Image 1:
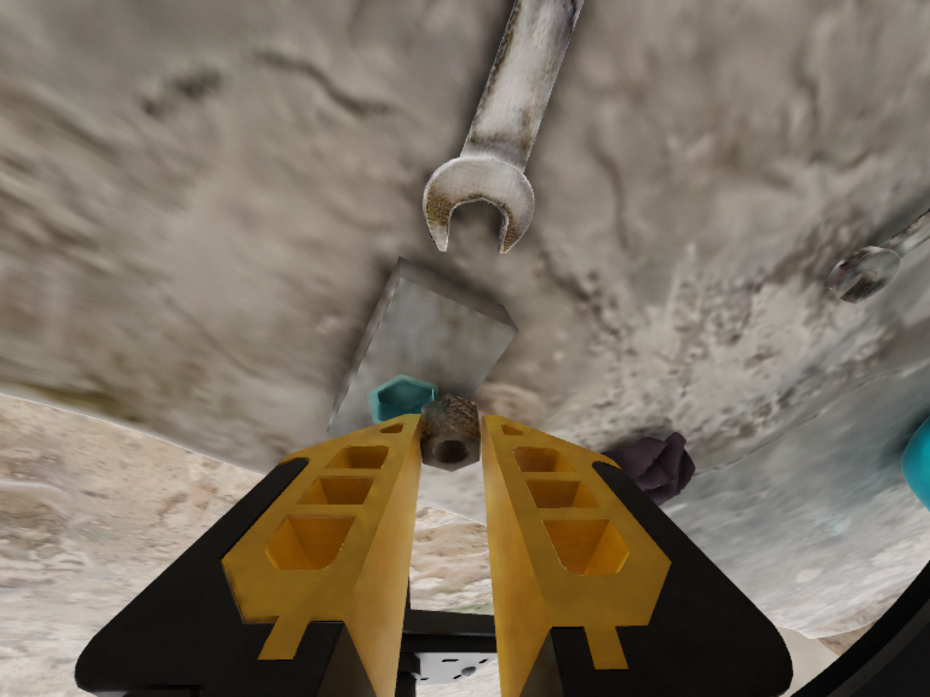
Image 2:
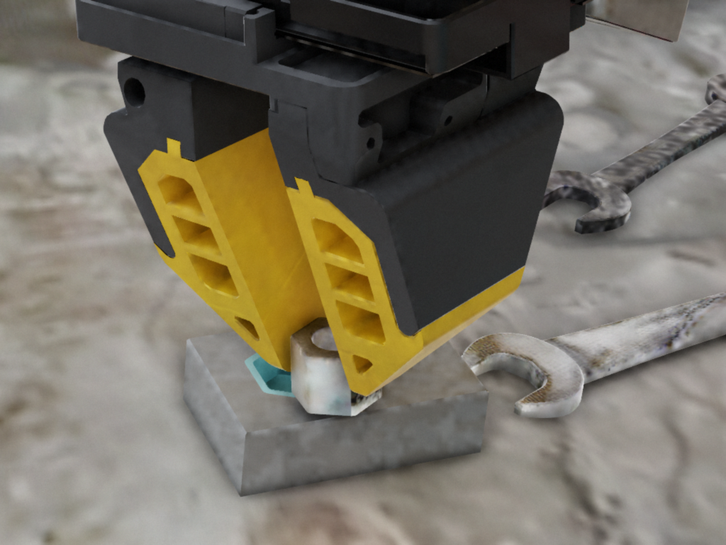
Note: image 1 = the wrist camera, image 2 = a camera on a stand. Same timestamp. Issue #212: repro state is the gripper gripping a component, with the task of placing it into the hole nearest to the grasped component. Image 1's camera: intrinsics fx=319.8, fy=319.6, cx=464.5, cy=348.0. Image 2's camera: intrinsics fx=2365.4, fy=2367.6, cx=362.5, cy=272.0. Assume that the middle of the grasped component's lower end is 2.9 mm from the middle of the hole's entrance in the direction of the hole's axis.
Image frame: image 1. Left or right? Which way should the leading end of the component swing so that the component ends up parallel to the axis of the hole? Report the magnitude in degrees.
6.5 deg left
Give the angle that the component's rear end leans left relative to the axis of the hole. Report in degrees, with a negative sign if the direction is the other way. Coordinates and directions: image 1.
6.5
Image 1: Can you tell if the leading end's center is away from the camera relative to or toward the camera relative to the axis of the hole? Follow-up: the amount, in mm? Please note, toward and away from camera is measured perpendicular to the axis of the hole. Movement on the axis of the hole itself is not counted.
5 mm away
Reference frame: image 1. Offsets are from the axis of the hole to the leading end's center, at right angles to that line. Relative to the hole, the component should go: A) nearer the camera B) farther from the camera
A
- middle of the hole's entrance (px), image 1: (405,404)
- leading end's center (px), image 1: (450,416)
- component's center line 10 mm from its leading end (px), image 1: (450,441)
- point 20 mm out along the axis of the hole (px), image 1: (406,456)
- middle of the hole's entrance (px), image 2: (299,369)
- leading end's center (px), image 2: (336,393)
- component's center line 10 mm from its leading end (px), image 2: (336,353)
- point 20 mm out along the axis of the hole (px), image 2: (306,293)
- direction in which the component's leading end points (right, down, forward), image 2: [0.00, 0.87, 0.49]
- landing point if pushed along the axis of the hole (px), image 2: (335,404)
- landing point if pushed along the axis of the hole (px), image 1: (448,409)
